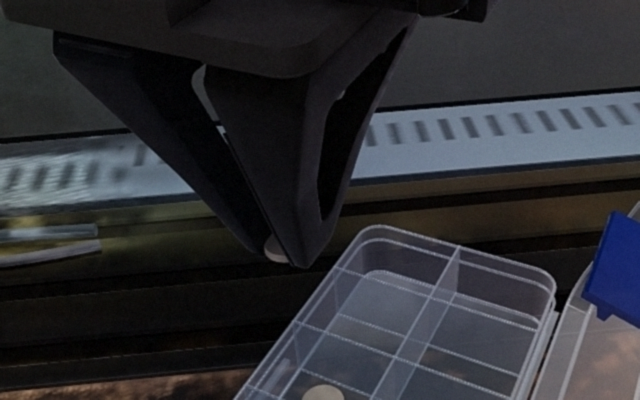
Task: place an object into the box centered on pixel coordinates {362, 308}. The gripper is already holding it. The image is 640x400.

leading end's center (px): (287, 251)
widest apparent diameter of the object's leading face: 44 px
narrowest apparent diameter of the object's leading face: 29 px
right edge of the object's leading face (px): (309, 249)
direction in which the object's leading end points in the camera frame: [0.06, 0.80, 0.59]
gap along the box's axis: 20.4 mm
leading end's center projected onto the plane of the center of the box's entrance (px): (292, 306)
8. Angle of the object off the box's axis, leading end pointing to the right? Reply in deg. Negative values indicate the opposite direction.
0
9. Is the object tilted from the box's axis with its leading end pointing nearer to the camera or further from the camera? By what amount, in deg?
1° further
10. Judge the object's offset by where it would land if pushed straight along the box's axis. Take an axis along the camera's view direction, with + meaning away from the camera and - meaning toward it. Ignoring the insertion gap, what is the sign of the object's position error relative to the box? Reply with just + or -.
+
